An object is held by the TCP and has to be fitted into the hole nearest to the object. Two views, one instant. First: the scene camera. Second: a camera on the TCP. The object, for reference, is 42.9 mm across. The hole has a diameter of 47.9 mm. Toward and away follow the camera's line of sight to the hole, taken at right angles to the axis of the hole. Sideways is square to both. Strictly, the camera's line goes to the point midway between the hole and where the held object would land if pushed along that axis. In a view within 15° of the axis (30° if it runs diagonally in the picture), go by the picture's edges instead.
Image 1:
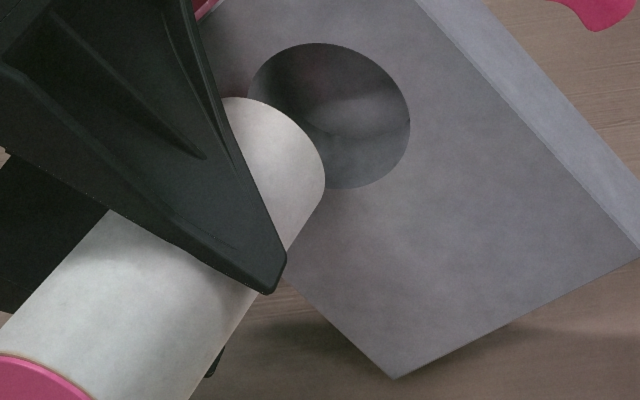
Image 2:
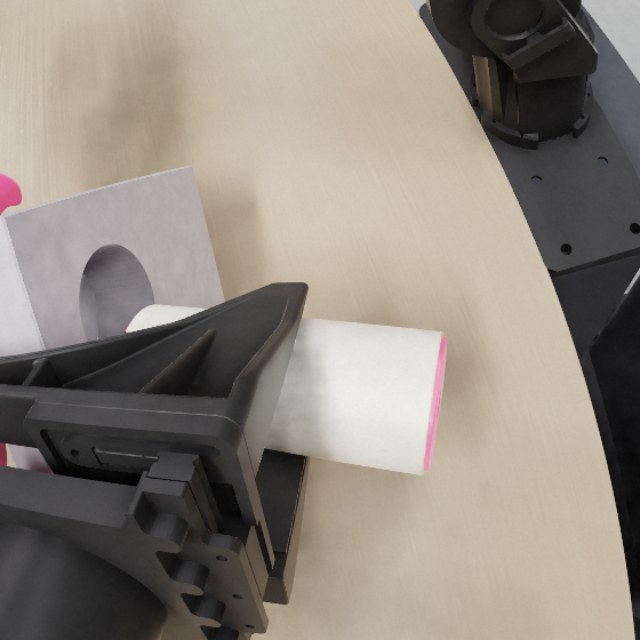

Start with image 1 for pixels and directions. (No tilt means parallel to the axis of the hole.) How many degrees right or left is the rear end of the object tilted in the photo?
7° left.
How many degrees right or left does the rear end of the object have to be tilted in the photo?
7° right.
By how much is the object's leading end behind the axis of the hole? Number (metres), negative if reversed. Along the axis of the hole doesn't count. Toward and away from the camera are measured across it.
+0.0169
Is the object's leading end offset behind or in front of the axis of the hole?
Behind
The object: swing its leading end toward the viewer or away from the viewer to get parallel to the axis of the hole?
Away
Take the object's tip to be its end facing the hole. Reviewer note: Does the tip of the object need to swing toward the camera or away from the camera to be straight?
The tip needs to swing 8° away from the camera.
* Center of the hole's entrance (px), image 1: [326, 119]
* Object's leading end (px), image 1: [258, 158]
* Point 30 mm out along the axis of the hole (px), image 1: [299, 178]
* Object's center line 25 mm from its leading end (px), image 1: [217, 211]
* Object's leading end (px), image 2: [148, 364]
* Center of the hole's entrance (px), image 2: [121, 308]
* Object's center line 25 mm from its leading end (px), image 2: [210, 373]
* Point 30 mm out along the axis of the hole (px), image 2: [193, 299]
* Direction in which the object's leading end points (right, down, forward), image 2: [-0.89, -0.11, 0.44]
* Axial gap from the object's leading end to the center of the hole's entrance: 0.0086 m
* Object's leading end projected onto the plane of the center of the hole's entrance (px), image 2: [129, 365]
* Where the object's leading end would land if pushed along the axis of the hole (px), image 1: [267, 142]
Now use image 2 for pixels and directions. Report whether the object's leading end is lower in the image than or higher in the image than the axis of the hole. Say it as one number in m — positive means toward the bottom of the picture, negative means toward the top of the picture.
+0.0209
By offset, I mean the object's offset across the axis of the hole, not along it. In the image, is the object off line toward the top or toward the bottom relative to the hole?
Toward the bottom
